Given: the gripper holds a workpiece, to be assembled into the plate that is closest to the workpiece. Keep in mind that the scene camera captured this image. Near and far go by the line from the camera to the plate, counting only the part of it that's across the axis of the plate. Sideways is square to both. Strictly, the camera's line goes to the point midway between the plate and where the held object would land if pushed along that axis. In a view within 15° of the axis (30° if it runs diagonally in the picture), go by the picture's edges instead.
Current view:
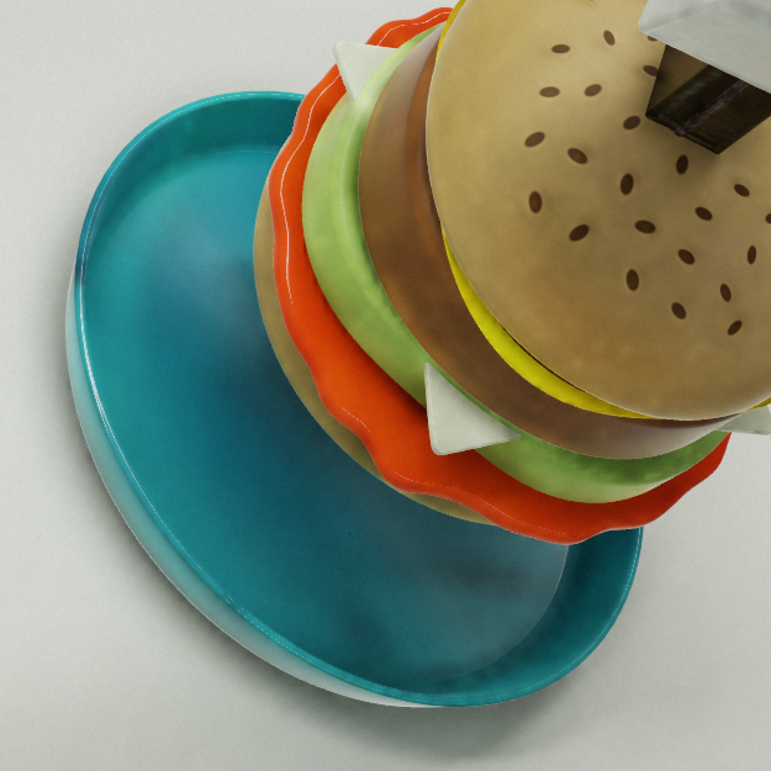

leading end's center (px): (462, 300)
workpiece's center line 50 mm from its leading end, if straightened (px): (680, 124)
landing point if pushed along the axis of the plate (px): (403, 347)
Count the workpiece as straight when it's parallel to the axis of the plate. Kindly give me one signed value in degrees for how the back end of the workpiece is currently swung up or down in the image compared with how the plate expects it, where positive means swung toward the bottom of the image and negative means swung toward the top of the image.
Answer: +3°
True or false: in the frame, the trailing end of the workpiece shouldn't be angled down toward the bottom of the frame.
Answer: True
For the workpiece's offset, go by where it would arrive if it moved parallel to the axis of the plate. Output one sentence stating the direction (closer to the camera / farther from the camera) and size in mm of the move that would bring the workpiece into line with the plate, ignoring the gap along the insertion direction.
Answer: Move it 10.7 mm closer to the camera.
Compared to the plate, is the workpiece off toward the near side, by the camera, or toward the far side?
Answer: Toward the far side, 10.7 mm.
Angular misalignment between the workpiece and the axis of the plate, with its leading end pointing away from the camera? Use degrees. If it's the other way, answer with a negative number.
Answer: 9
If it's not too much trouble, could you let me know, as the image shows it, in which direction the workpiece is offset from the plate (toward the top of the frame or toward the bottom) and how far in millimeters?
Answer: Toward the top of the frame, 1.9 mm
